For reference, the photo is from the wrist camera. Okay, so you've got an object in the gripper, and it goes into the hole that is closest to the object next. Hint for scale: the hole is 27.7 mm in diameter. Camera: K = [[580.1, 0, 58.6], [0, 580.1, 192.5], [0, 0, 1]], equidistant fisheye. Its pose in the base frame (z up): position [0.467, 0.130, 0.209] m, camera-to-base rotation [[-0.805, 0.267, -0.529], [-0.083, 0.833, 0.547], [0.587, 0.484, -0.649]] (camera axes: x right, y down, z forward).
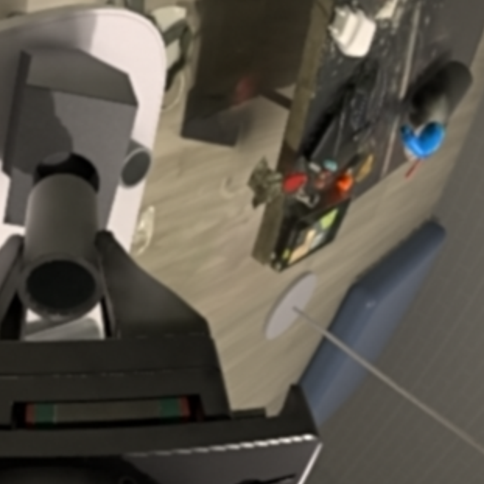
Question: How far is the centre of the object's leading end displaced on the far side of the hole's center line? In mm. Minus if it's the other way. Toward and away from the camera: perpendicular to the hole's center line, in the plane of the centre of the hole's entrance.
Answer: -2.4
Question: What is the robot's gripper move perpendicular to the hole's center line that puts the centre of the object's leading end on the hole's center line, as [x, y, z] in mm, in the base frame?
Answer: [-0.8, 2.3, 0.8]
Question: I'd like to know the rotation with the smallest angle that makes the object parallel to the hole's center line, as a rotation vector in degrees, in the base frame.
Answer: [0, -1, 0]
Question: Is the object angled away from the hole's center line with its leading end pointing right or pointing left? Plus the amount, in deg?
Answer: 1 deg right
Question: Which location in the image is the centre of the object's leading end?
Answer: x=63, y=205
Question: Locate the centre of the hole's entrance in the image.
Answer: x=65, y=183
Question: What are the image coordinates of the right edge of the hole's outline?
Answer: x=100, y=183
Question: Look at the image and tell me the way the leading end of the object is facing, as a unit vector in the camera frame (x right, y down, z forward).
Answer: [0.02, -0.48, 0.88]
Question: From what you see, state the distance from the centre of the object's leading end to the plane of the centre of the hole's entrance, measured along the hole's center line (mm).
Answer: 22.1
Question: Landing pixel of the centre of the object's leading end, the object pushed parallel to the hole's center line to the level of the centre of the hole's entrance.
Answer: x=63, y=177
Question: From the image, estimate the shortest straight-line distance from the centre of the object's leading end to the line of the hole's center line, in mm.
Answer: 2.5
